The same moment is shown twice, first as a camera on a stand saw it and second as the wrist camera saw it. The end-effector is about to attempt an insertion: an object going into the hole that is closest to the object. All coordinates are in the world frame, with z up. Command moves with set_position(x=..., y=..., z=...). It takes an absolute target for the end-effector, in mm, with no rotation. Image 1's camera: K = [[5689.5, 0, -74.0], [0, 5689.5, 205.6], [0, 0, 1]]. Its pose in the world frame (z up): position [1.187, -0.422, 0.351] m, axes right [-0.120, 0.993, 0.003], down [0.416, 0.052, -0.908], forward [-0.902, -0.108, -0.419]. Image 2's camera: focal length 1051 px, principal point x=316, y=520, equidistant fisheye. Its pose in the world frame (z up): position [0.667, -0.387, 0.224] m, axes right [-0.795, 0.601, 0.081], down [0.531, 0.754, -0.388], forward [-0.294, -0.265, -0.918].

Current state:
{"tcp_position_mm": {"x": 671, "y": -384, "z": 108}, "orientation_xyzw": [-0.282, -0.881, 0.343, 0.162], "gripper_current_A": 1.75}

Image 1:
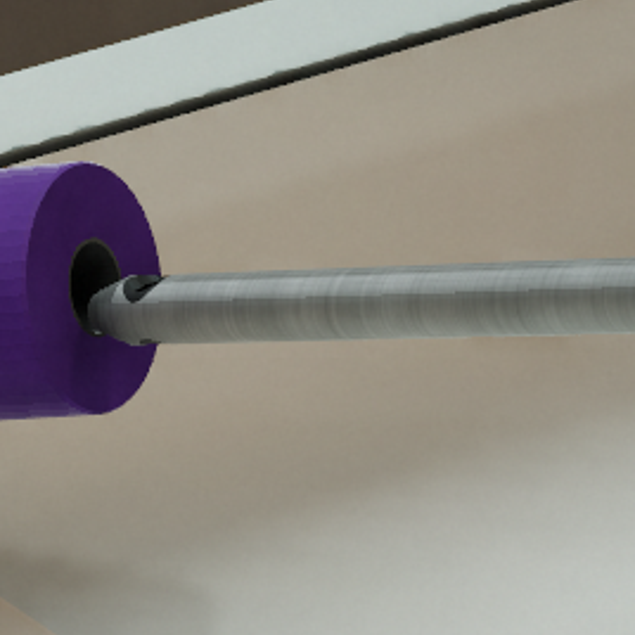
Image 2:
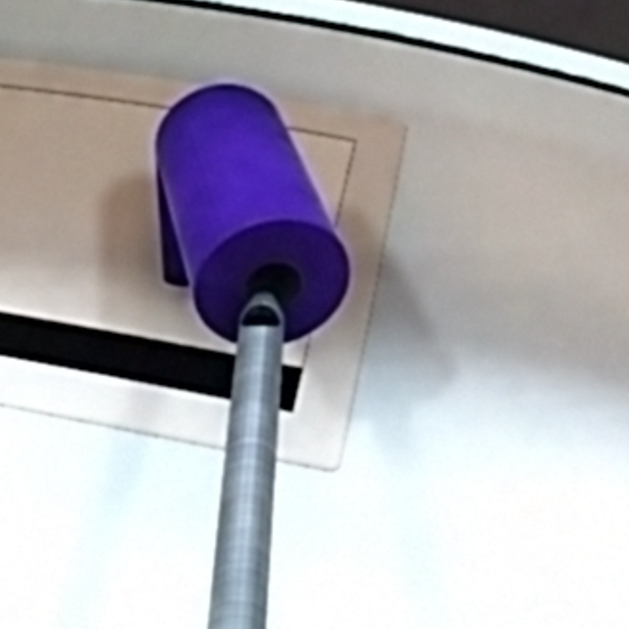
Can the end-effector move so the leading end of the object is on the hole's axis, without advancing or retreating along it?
set_position(x=669, y=-384, z=110)
